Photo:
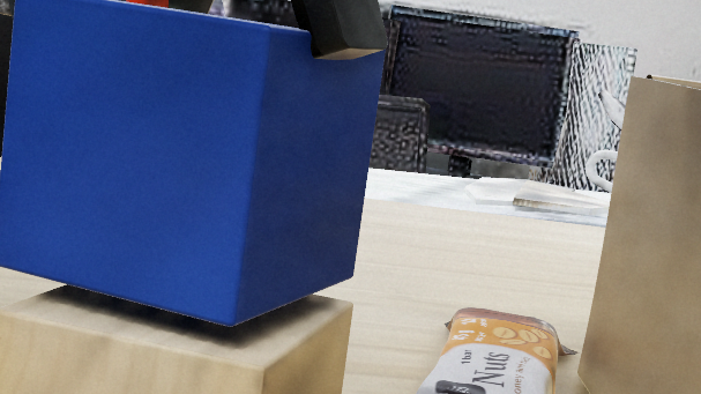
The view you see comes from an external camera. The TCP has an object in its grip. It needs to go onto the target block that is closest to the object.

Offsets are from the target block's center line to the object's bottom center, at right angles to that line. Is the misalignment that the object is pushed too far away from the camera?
Yes
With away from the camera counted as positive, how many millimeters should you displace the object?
-6.5 mm
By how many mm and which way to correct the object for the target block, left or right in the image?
1.6 mm right
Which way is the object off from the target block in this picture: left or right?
left
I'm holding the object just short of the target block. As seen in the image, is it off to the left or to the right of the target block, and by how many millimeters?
To the left, 1.6 mm
